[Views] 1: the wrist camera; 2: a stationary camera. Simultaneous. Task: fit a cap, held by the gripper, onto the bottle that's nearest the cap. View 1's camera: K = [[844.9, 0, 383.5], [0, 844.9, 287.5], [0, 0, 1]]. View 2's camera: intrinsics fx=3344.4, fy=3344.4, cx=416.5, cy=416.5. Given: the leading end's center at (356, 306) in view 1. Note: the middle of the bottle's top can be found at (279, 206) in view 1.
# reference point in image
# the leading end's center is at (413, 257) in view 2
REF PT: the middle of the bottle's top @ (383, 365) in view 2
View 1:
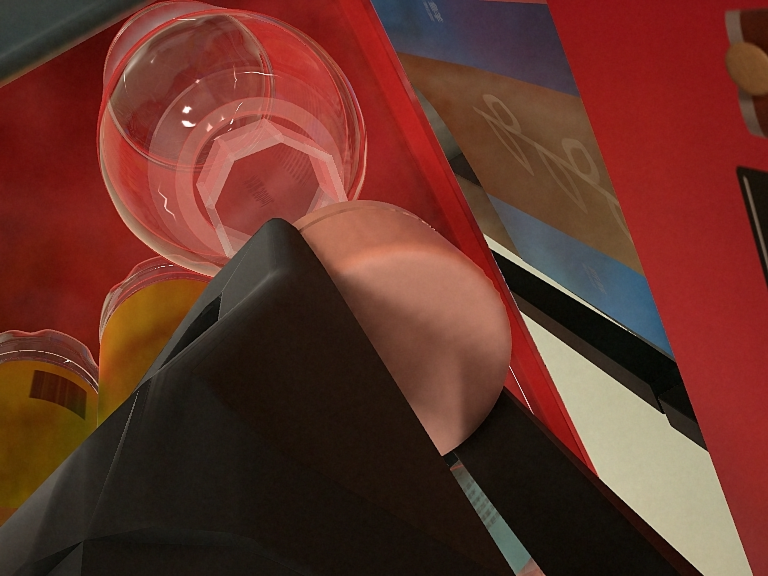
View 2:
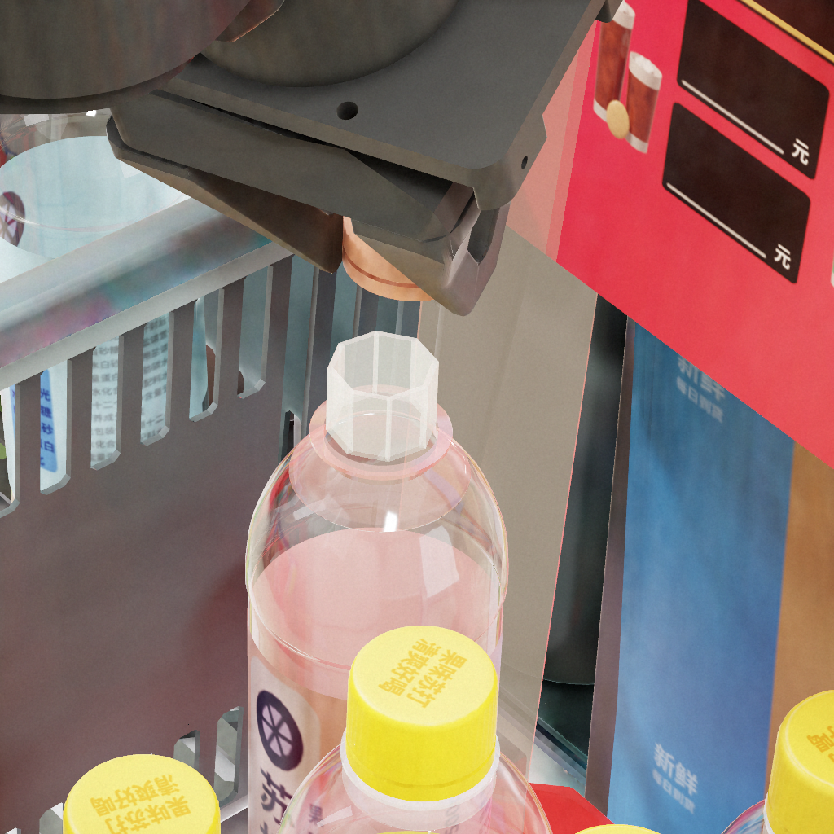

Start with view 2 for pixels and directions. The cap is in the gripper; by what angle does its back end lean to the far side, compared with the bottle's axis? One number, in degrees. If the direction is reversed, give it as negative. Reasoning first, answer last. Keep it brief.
If it were straight, the cap would be seen about 53° from end-on
It's seen about 53° from end-on
Its back end leans 53 - 53 = 0°
=> 0
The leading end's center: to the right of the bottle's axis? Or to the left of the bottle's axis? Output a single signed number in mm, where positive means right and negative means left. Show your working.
Leading end at (413, 257), bottle at (383, 365)
Gap along the axis ≈ 33.3 mm
Pushed straight on, it lands at (408, 381)
Its miss has a component of 25.9 px right
Scale that way ≈ 4.63 px/mm
Offset = 25.9 / 4.63 = 5.6 mm
=> +5.6
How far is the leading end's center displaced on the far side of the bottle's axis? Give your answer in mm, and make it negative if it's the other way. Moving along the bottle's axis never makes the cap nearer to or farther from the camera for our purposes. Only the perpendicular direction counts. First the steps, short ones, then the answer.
View 2: leading end at (413, 257), bottle at (383, 365)
View 1: leading end at (356, 306), bottle at (279, 206)
Let g be the gap along the axis, d the offset away from view 2's camera, and s the offset to the right in view 2
s ≈ 5.6 mm
In view 2 it looks 22.7 mm out along the axis: 0.78 g + 0.63 d = 22.7
In view 1 it looks 17.0 mm out along the axis: 0.29 g - 0.66 d + 0.69 s = 17.0
Solving: g = 33.3 mm, d = -5.3 mm
=> -5.3
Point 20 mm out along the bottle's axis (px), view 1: (303, 238)
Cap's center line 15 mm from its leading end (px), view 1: (387, 349)
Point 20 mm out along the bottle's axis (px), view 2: (385, 292)
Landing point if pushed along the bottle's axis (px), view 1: (305, 240)
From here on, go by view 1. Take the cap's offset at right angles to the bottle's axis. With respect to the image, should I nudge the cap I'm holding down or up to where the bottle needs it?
up
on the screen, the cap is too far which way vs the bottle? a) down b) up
a
